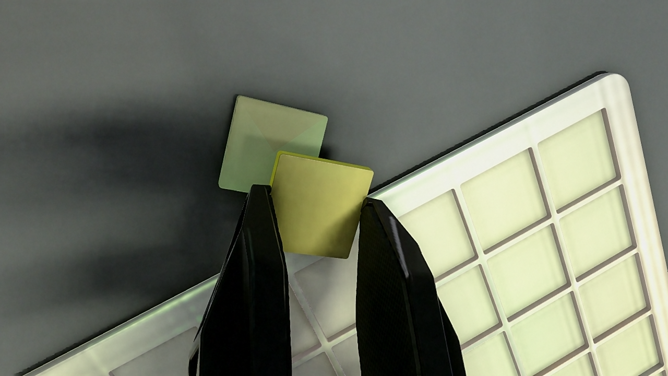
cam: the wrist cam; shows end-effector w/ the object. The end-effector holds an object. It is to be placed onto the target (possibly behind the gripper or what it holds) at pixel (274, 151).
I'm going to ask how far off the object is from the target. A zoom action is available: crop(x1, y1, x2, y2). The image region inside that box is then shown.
crop(60, 60, 370, 370)
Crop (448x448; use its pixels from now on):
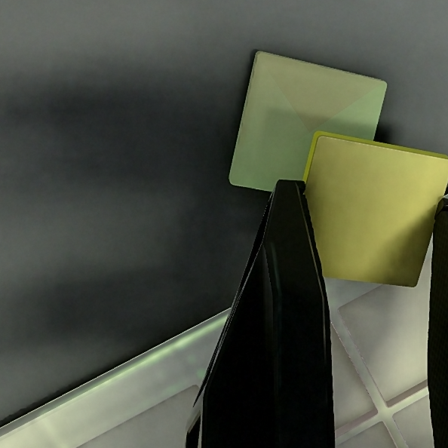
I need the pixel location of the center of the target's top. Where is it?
(309, 132)
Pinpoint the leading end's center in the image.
(365, 209)
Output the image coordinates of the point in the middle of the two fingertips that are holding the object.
(371, 198)
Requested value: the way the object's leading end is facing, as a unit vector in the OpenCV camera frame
[-0.30, -0.33, 0.89]
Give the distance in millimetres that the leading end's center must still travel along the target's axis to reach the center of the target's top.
Hard to tell when looking along the axis: probably 4 to 20 mm. A side view would settle it.
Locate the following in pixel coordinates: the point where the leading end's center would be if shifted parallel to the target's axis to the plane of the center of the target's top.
(348, 189)
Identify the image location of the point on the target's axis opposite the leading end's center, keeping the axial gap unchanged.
(324, 148)
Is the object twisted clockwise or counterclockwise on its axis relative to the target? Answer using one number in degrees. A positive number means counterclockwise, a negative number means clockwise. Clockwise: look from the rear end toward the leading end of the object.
0
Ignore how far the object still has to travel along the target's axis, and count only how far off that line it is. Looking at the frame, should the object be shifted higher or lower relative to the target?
Higher
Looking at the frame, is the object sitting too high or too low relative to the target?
Too low
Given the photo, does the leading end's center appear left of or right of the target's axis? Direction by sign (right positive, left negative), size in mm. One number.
7.7
